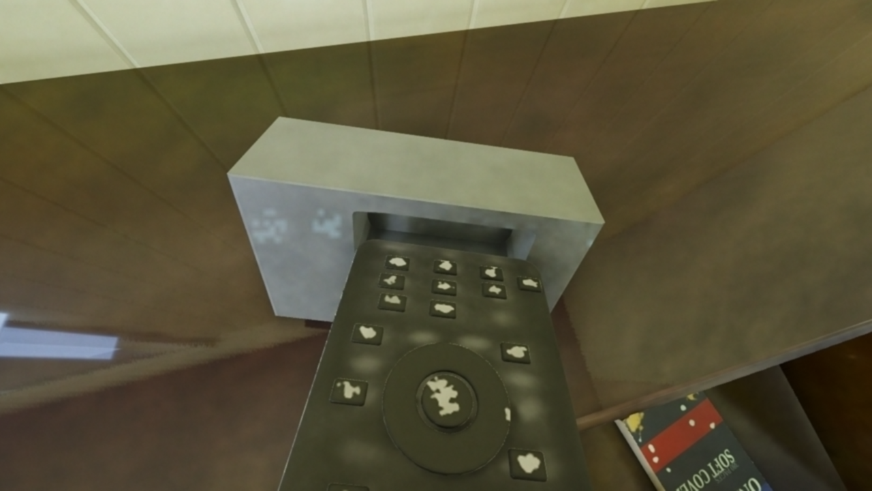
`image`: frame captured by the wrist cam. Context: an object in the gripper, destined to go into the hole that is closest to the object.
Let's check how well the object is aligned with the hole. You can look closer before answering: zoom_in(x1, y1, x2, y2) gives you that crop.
zoom_in(90, 31, 550, 491)
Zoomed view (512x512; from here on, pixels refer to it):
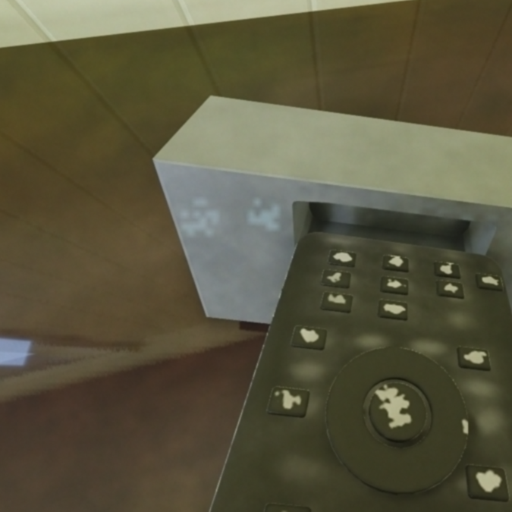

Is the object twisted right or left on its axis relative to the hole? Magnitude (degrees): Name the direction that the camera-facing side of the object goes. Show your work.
Across its leading end, its midline runs from x=307, y=257 to x=480, y=280
Matched to the hole, that would run from x=307, y=258 to x=480, y=279
So it's rolled about 1° right
So: right, 1°

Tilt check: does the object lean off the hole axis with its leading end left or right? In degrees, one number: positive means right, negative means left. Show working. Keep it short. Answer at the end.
Leading end at x=395, y=268
50 mm back along its center line: x=388, y=445
If it were straight, that would be at x=388, y=447
The difference has a component of 0.4 px left
At about 4.84 px/mm, that's 0.4 / 4.84 = 0.1 mm
Its rear end leans asin(0.1 / 50) = 0° that way
So: 0

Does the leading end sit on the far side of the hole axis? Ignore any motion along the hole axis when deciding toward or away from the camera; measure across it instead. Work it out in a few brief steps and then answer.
Leading end at x=395, y=268, hole at x=390, y=245
Gap along the axis ≈ 7.4 mm
Pushed straight in, it lands at x=395, y=251
Its miss has a component of 5.4 px to the far side
Scale that way ≈ 2.26 px/mm
Offset = 5.4 / 2.26 = 2.4 mm
So: yes

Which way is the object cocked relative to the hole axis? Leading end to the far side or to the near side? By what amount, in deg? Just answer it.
far side, 1°

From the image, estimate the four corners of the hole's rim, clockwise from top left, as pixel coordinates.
x=291, y=198, x=498, y=224, x=471, y=285, x=295, y=264

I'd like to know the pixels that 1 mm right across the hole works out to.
3.2

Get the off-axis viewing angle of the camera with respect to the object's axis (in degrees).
47°

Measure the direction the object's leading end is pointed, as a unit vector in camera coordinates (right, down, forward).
[0.05, -0.67, 0.74]

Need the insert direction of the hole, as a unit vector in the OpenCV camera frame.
[0.05, -0.69, 0.73]

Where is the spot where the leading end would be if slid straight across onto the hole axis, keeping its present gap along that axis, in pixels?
x=389, y=263
